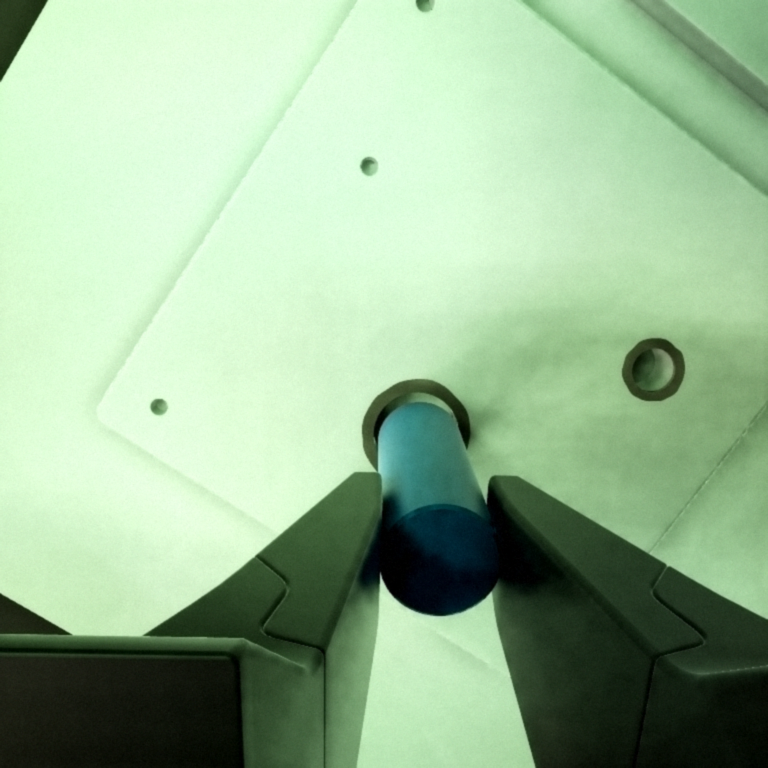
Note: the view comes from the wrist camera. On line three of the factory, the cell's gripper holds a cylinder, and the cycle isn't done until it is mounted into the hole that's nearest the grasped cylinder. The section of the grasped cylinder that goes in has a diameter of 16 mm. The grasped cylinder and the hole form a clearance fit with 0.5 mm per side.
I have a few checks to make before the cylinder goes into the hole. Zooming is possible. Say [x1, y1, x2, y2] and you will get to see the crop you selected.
[270, 290, 550, 570]
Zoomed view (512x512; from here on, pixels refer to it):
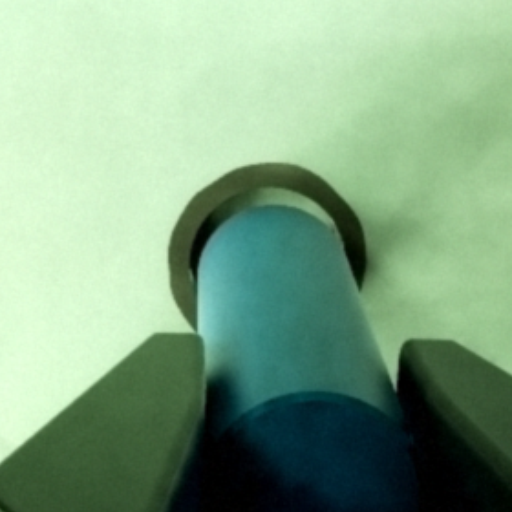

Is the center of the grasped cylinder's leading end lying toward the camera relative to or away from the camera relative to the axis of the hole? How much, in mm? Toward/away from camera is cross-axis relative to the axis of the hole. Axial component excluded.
0 mm

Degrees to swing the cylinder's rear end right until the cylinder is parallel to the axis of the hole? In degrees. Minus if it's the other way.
2.9

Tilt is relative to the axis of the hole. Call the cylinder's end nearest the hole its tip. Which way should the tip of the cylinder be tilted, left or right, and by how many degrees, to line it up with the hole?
Left, 2.9 degrees

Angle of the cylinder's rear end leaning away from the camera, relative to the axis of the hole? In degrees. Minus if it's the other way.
2.2

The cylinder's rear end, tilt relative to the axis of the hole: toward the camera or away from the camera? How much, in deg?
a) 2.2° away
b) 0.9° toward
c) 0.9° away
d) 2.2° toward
a
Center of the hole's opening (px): (267, 264)
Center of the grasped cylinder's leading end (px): (273, 275)
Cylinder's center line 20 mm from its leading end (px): (285, 344)
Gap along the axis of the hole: 4 mm
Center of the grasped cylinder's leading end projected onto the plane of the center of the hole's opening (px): (269, 265)
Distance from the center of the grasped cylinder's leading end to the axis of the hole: 0 mm
